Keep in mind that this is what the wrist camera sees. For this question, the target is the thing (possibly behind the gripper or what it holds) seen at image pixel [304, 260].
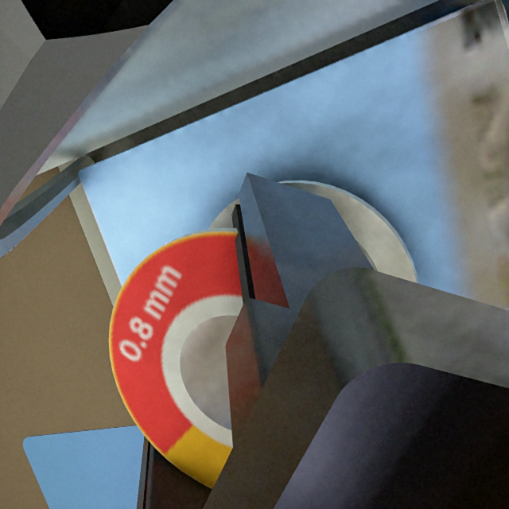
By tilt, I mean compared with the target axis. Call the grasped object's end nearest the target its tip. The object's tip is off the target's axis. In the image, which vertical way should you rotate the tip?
Down
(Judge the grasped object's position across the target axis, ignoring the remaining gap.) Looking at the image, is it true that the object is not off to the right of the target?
No
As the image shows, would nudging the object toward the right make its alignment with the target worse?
Yes
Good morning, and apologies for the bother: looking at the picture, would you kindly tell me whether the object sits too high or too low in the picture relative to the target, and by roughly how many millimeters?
Too low, by 6.2 mm
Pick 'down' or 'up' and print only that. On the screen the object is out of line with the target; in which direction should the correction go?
up
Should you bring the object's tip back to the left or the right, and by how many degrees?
The right, 3.5°
